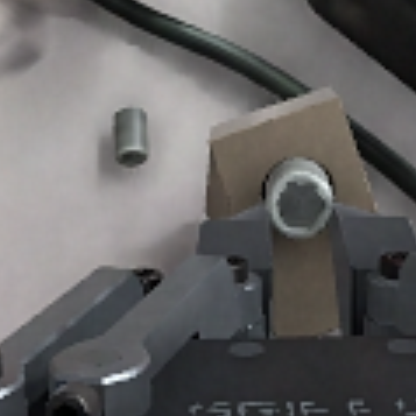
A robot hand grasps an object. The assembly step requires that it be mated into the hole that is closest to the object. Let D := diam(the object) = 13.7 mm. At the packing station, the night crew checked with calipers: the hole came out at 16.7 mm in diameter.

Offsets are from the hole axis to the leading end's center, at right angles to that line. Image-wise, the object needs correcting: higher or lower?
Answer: Lower

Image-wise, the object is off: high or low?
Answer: High
